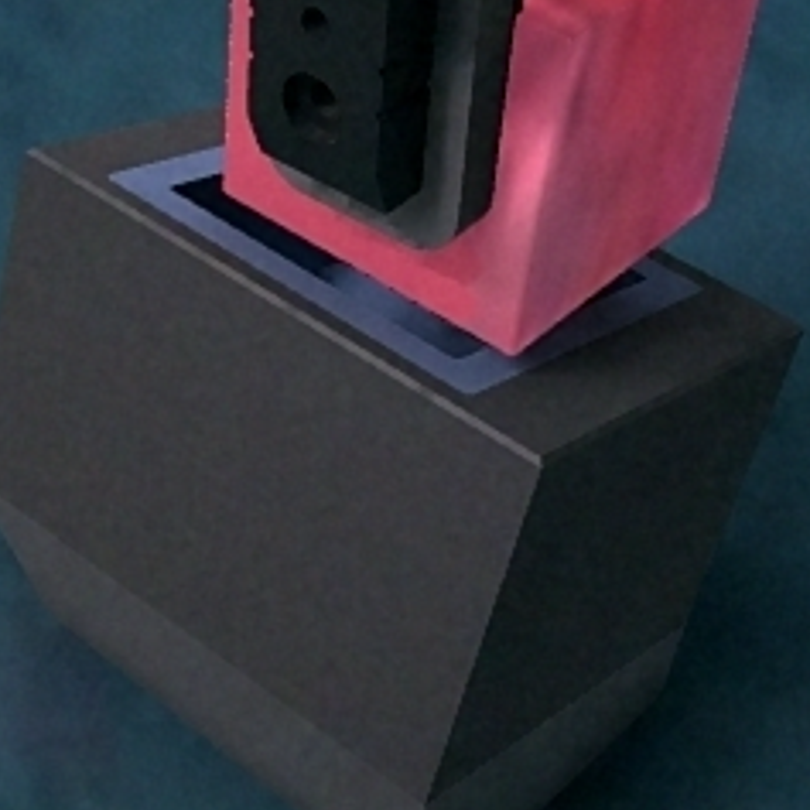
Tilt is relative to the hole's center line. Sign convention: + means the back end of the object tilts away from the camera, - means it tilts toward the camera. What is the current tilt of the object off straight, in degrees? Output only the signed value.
-13

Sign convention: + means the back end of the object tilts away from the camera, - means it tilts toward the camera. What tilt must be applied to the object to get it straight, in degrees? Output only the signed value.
+13

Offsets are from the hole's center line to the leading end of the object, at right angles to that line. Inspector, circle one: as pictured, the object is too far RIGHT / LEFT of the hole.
Right

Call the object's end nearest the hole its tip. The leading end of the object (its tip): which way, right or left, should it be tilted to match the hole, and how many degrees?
Left, 7°

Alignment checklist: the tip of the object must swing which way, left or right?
left

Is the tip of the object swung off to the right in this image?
Yes.

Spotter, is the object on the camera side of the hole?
Yes

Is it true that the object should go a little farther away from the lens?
Yes
